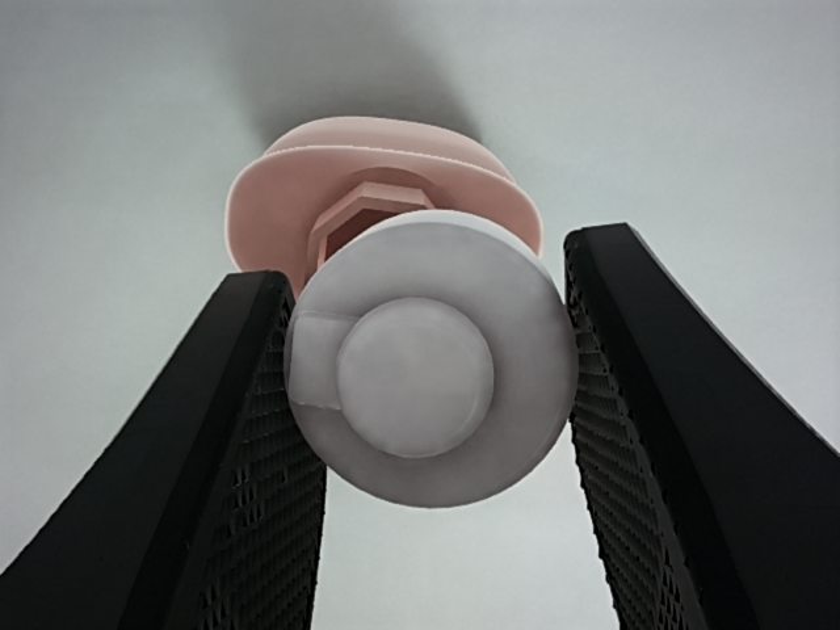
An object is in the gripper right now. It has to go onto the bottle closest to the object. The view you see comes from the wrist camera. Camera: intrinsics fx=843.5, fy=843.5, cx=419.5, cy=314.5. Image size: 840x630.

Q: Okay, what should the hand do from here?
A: Tilt the object's rear end 6° right and 5° down in the image, pivoting on its leading end. Shift the object 5.8 mm left and 1.4 mm up in the image. Then slide it straight on.
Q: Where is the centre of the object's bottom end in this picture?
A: [437, 334]
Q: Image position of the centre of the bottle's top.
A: [382, 275]
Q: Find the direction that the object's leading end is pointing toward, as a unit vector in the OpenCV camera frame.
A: [0.08, -0.20, 0.98]
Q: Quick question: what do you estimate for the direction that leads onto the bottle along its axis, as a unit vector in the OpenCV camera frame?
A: [-0.03, -0.28, 0.96]
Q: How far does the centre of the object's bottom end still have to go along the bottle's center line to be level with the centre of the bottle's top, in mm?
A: Can't tell exactly from nearly end-on: probably 16 to 28 mm. A side view would help.
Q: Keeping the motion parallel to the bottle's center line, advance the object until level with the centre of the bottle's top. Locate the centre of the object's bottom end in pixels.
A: [430, 285]
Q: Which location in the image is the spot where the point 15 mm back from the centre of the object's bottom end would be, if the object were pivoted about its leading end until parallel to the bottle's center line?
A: [446, 388]
